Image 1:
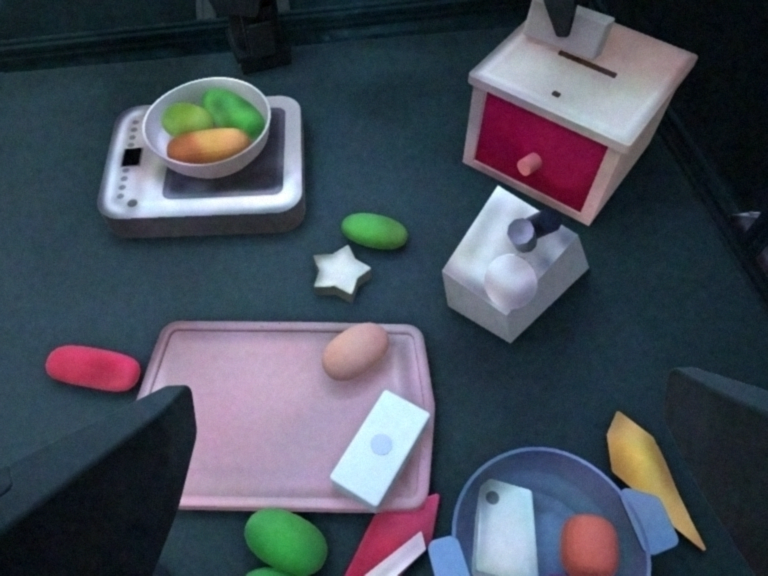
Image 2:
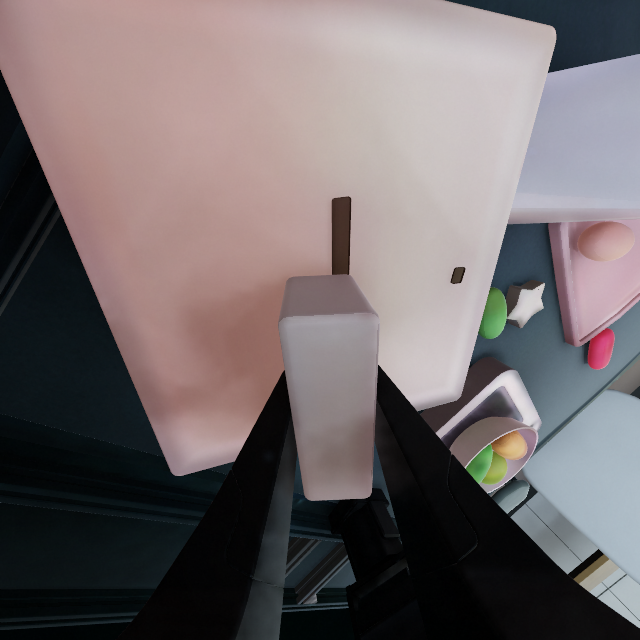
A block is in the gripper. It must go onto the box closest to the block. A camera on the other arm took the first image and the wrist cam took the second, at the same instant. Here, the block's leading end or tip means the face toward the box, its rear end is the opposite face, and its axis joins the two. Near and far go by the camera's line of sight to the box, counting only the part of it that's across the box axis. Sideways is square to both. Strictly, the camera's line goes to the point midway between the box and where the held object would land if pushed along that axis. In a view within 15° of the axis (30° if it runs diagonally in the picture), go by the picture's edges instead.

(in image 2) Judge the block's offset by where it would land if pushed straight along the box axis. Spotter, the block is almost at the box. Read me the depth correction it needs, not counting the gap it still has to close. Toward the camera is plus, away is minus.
+19.3 mm
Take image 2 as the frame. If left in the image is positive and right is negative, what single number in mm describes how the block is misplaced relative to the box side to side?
+23.8 mm
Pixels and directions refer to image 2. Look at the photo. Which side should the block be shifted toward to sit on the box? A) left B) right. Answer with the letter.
B
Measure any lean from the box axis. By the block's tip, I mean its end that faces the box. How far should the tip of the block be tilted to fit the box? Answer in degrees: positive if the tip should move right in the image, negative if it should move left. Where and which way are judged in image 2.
-13°
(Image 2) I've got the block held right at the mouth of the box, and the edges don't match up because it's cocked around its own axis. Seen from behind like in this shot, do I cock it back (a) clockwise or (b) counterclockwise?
a
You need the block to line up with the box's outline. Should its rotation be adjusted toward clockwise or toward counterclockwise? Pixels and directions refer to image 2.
It should be adjusted toward clockwise.
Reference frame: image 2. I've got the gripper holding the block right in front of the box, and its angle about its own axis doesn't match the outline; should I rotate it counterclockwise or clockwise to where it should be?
Rotate it 2° clockwise.
